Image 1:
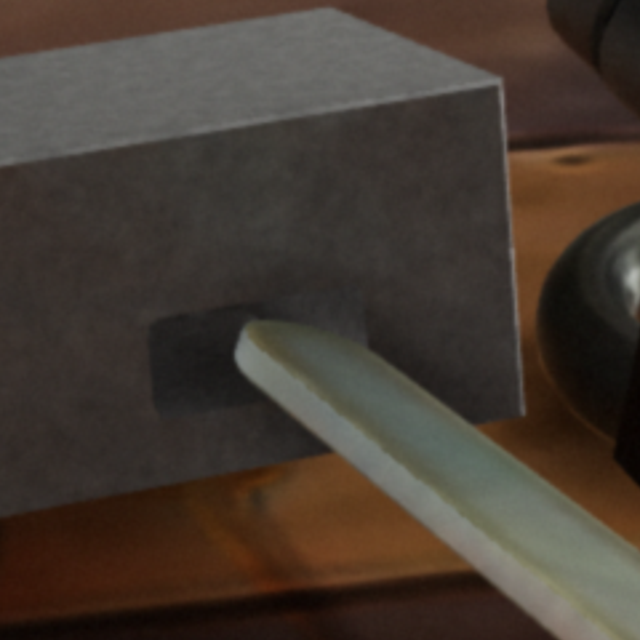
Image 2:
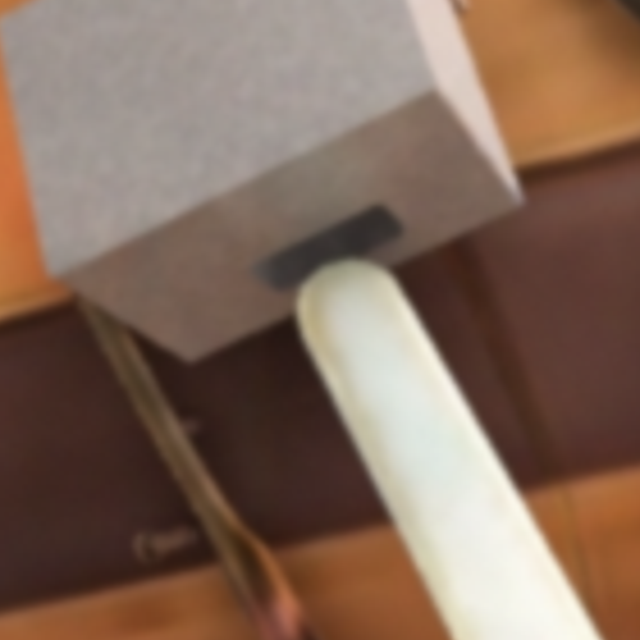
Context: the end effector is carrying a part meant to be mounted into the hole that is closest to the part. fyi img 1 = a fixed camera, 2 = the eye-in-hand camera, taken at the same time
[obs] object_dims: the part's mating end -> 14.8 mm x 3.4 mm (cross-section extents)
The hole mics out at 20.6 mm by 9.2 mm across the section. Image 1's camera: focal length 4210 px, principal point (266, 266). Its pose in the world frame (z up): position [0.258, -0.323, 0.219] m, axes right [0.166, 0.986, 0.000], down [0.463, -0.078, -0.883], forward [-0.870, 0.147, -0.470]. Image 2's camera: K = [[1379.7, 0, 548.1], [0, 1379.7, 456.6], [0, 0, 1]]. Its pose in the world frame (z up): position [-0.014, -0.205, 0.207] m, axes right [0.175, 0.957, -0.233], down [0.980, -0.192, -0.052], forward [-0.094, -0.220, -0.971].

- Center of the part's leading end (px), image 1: (274, 336)
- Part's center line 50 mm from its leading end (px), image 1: (587, 582)

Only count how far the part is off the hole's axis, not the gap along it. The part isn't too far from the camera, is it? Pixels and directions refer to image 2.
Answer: No, it isn't.

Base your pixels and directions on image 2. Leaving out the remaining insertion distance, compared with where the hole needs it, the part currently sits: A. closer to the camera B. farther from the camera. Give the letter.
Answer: A
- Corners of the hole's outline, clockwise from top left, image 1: (145, 321), (362, 282), (370, 381), (154, 421)
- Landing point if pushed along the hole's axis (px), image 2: (320, 242)
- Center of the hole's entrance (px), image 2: (328, 249)
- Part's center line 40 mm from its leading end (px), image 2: (470, 532)

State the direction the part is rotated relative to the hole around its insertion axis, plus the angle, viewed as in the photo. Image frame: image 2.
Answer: clockwise, 19°
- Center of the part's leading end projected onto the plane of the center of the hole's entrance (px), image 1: (257, 325)
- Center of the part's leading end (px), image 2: (328, 269)
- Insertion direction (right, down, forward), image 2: [-0.30, -0.88, 0.37]
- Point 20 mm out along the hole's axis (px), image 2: (366, 377)

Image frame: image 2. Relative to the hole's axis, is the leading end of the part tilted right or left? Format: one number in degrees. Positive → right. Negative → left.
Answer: -11

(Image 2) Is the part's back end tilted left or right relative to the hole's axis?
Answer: Right
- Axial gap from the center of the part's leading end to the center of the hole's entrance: 4 mm
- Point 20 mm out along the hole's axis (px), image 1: (343, 405)
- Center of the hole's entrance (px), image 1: (259, 351)

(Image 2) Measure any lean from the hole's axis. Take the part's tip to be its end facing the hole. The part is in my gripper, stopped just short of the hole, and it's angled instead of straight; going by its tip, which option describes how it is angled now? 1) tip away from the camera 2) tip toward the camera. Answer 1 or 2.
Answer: 2
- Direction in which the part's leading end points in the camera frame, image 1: [-0.49, -0.37, 0.79]
